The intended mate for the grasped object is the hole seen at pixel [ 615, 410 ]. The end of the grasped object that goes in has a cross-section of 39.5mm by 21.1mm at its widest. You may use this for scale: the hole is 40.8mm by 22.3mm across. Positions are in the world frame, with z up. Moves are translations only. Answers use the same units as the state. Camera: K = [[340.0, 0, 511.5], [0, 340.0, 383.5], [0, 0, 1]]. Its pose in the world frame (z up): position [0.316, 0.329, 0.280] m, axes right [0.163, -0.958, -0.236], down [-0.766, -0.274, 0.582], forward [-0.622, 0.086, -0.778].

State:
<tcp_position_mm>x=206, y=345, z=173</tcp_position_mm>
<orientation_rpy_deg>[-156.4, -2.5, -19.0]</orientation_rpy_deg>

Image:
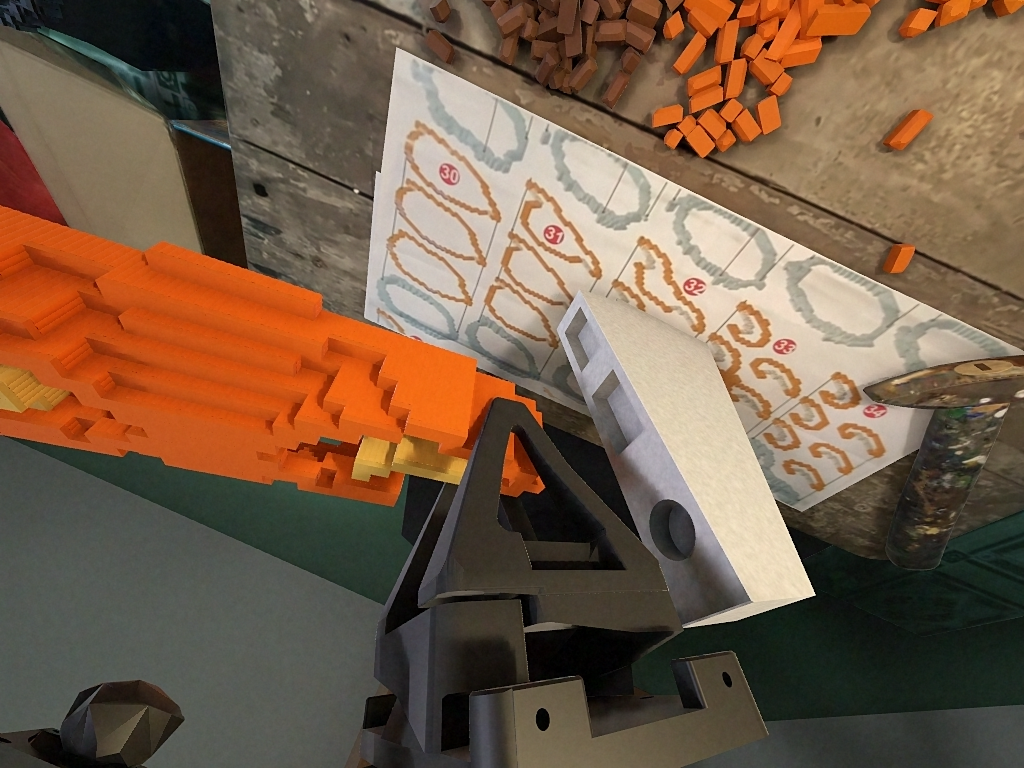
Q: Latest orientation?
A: [-156.4, -2.5, -19.0]

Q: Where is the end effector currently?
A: x=206, y=345, z=173
